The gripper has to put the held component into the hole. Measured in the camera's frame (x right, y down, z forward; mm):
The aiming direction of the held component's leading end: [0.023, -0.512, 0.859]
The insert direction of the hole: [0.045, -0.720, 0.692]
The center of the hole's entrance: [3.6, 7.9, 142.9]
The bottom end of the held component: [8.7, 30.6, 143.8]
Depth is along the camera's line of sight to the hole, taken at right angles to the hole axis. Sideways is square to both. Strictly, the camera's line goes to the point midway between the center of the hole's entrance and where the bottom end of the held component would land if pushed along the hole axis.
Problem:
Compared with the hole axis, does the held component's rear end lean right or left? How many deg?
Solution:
Right, 1°

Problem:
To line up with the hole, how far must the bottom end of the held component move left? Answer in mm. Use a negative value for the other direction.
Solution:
6

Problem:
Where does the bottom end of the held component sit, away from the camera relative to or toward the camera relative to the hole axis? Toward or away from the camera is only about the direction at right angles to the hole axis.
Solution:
Away

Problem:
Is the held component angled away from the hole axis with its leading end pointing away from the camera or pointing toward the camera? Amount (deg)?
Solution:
Away, 15°
